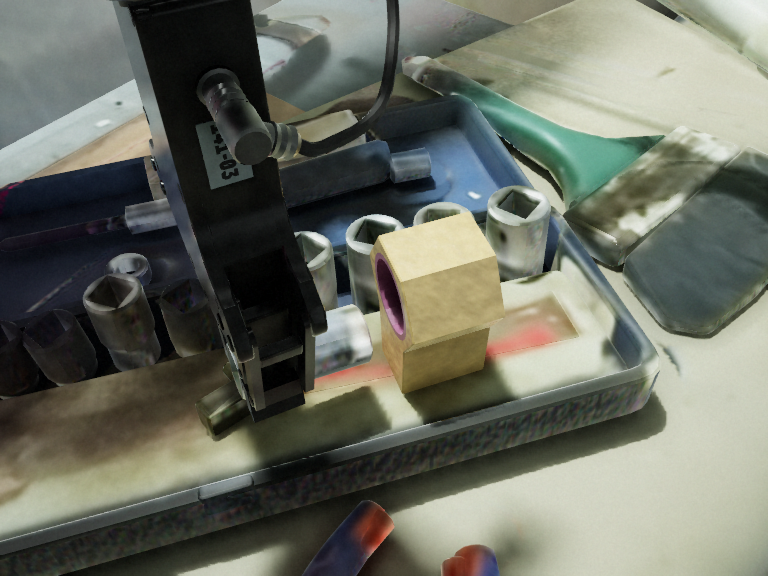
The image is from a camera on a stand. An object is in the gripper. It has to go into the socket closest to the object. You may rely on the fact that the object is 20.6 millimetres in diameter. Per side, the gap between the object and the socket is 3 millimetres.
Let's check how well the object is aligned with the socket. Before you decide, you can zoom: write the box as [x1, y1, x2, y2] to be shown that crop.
[220, 220, 460, 460]
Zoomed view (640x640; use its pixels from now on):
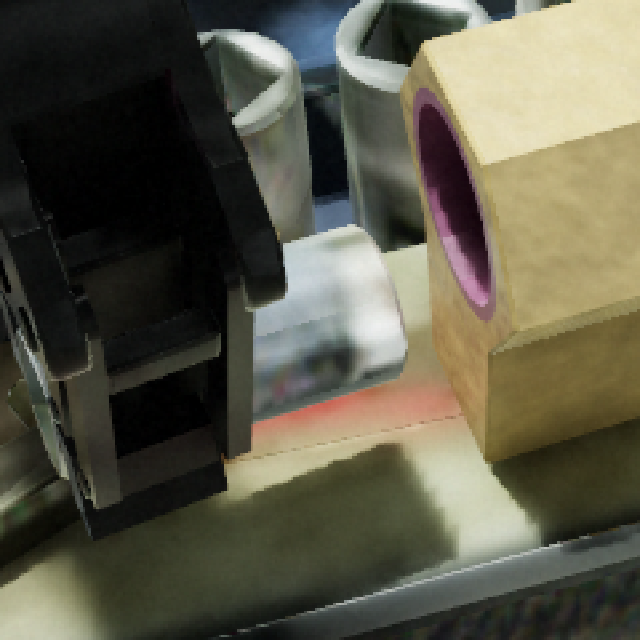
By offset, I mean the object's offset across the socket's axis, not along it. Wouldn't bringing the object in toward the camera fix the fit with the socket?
Yes
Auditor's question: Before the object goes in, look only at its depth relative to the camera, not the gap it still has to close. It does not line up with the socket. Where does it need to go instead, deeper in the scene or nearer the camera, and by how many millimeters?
Nearer the camera, 7.7 mm
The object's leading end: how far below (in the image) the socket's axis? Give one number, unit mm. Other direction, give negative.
9.1
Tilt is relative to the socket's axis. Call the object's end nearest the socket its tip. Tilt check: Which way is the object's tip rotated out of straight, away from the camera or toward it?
The tip is rotated 5° away from the camera.
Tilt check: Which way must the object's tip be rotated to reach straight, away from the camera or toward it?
The tip must be rotated 5° toward the camera.
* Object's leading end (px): (378, 300)
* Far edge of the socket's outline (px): (433, 212)
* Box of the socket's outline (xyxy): [418, 103, 490, 306]
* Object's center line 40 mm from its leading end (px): (79, 390)
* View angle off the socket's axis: 78 deg
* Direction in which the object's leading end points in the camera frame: [0.92, -0.26, 0.30]
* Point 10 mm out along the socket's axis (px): (378, 225)
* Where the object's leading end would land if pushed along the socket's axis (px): (461, 276)
